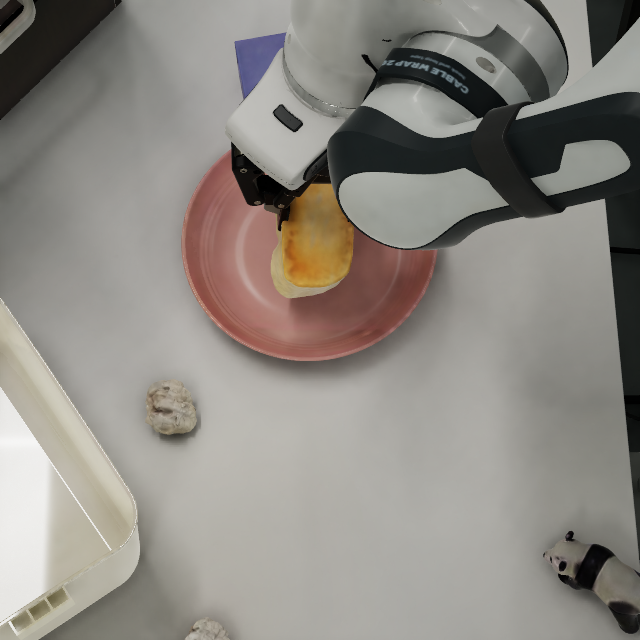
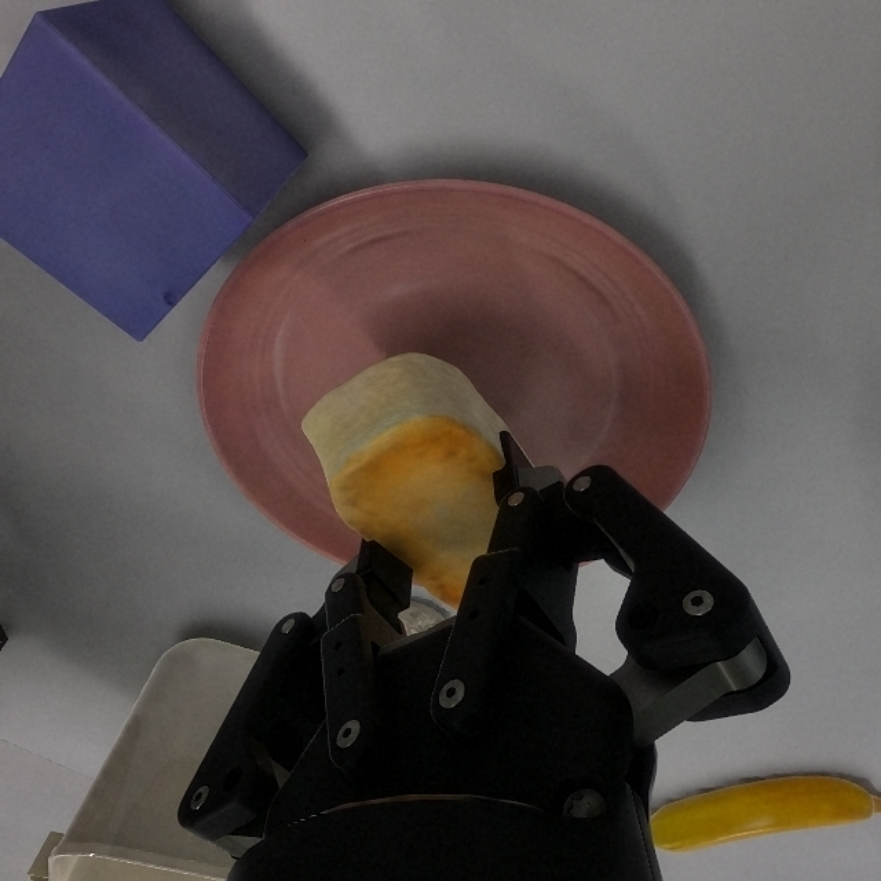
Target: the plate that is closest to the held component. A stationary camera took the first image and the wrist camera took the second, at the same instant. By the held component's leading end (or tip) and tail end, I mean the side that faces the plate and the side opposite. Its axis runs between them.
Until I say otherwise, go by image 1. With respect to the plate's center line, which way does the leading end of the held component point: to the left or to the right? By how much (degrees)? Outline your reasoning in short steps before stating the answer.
Leading end at (308,229)
30 mm back along its center line: (314,220)
If it were straight, that would be at (307,214)
The difference has a component of 6.4 px to the right
At about 1.33 px/mm, that's 6.4 / 1.33 = 4.8 mm
Its tail end leans asin(4.8 / 30) = 9° that way, so its leading end points to the left
=> 9° left
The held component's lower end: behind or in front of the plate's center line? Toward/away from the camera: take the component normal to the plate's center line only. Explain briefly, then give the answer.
Image 1: leading end at (308,229), plate at (309,239)
Image 2: leading end at (443,465), plate at (447,440)
Let g be the gap along the axis, d the offset away from image 1's camera, and s the offset to the right in image 1
s ≈ 0.3 mm
In image 1 it looks 7.1 mm out along the axis: 0.38 g + 0.93 d = 7.1
In image 2 it looks 9.8 mm out along the axis: 0.65 g - 0.58 d - 0.48 s = 9.8
Solving: g = 16.2 mm, d = 1.0 mm
=> Behind
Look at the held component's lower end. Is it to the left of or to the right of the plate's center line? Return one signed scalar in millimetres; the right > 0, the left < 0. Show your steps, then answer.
Leading end at (308,229), plate at (309,239)
Gap along the axis ≈ 16.2 mm
Pushed straight in, it lands at (309,237)
Its miss has a component of 0.4 px to the right
Scale that way ≈ 1.3 px/mm
Offset = 0.4 / 1.3 = 0.3 mm
=> +0.3
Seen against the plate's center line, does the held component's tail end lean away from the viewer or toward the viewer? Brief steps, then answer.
Leading end at (308,229)
30 mm back along its center line: (314,220)
If it were straight, that would be at (307,214)
The difference has a component of 5.7 px toward the viewer
At about 1.23 px/mm, that's 5.7 / 1.23 = 4.6 mm
Its tail end leans asin(4.6 / 30) = 9° that way, so its leading end points away from the viewer
=> Toward
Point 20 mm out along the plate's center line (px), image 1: (308,229)
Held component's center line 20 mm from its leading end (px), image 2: (452,505)
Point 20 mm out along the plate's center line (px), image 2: (444,474)
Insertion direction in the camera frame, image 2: [0.07, -0.65, 0.76]
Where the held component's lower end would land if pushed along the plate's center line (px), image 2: (446,438)
